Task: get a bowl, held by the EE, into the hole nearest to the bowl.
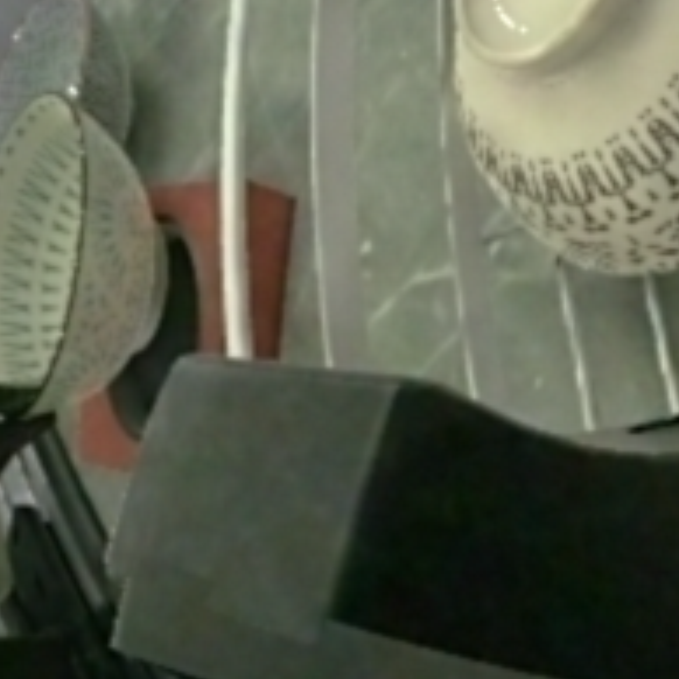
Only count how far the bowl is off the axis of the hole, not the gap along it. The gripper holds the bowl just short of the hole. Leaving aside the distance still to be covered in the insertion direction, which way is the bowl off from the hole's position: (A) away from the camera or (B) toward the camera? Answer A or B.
A

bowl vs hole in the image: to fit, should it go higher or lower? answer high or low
low
